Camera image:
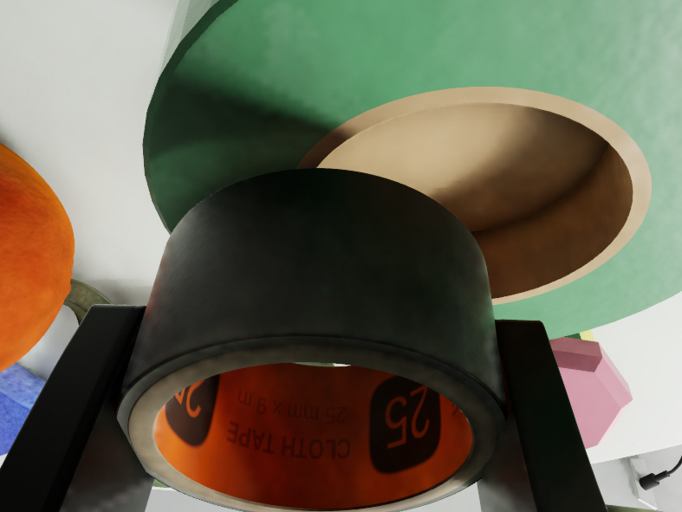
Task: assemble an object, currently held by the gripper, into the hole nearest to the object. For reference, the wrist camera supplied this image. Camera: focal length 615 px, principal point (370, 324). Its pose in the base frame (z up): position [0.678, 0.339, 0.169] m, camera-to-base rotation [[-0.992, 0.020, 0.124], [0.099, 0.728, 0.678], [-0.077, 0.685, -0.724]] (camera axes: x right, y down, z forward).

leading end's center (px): (326, 293)
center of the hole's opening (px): (460, 225)
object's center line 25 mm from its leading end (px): (318, 448)
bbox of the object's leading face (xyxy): [161, 165, 486, 379]
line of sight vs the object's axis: 48.7°
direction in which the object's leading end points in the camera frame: [0.00, -0.78, 0.62]
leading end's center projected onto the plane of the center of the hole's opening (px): (330, 237)

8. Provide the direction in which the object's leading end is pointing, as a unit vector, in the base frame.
[0.07, -0.15, -0.99]

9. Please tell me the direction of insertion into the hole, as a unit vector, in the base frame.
[0.02, -0.33, -0.94]

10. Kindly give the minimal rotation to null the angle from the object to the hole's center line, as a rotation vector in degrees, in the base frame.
[-11, 3, -1]

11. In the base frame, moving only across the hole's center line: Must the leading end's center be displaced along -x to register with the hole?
yes

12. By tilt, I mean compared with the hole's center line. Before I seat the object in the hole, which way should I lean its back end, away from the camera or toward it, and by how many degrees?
Away from the camera, by 11.2 degrees.

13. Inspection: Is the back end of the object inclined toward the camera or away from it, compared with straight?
The back end is inclined 11.2° toward the camera.

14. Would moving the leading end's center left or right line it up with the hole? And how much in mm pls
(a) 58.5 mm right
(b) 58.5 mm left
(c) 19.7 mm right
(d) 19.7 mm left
c

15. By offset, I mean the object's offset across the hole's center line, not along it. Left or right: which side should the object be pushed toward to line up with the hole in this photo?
right

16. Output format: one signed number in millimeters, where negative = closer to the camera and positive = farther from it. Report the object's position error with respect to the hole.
3.3
